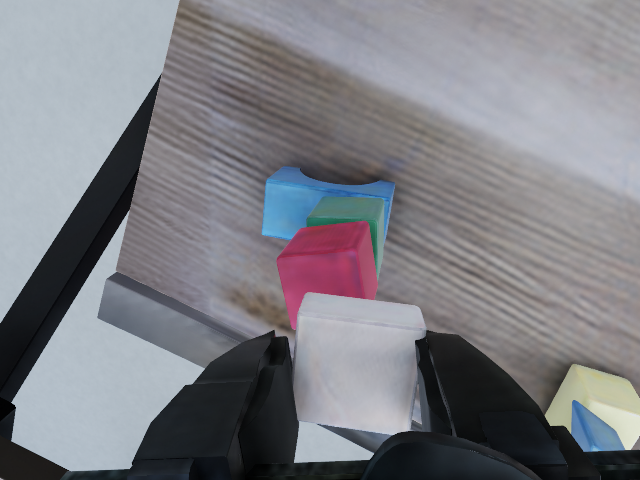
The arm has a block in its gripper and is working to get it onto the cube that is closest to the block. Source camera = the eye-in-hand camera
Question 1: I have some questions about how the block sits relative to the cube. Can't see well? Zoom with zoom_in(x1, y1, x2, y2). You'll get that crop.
zoom_in(190, 150, 520, 480)
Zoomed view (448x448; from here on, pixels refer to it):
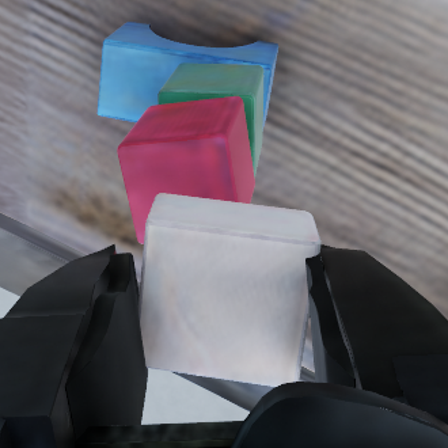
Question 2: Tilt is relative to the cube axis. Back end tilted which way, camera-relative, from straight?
Toward the camera.
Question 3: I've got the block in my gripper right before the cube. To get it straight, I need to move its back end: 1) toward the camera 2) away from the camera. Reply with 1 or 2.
2
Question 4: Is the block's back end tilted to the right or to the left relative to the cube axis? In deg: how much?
4° right
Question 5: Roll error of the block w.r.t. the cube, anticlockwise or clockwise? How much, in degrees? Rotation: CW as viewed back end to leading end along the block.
15° clockwise
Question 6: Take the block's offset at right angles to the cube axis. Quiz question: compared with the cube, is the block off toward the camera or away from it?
Toward it
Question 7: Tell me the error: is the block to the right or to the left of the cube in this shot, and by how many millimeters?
To the right, 15.6 millimeters
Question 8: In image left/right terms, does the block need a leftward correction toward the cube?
Yes
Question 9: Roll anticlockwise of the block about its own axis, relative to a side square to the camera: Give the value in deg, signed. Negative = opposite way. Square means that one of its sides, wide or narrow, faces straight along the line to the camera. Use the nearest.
-4
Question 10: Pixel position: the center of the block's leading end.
(225, 268)
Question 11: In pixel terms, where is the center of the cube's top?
(179, 193)
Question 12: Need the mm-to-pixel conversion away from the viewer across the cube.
3.3
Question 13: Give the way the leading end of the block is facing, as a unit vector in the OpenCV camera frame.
[0.10, -0.22, 0.97]
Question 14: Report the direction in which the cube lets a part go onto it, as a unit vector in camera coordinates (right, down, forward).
[0.23, -0.37, 0.90]
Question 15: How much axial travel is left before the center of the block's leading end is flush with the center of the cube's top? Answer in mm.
34.4 mm
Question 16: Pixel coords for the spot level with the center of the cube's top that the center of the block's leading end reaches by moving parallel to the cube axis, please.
(246, 188)
